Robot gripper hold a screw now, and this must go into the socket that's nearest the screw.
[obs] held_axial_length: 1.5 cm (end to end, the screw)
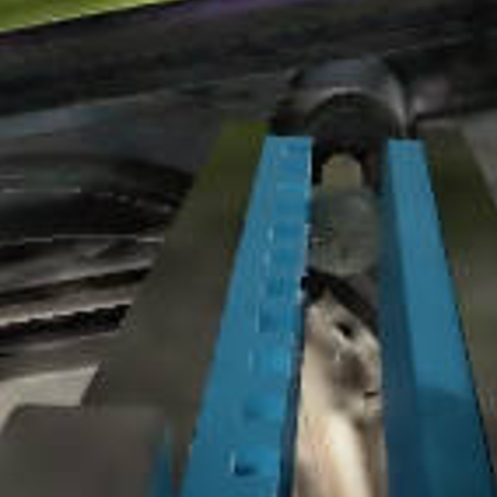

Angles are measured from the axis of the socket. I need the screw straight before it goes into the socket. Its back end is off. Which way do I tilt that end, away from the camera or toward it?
Toward the camera.
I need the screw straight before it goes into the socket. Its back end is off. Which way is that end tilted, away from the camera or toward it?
Away from the camera.
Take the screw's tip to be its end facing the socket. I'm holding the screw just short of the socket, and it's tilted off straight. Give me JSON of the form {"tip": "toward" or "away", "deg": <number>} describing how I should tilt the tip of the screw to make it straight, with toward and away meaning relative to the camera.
{"tip": "away", "deg": 4.1}
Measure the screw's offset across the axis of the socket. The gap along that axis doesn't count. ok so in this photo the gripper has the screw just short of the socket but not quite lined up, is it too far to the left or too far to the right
too far to the left
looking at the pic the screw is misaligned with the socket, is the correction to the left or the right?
to the right
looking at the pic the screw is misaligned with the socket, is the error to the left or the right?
to the left
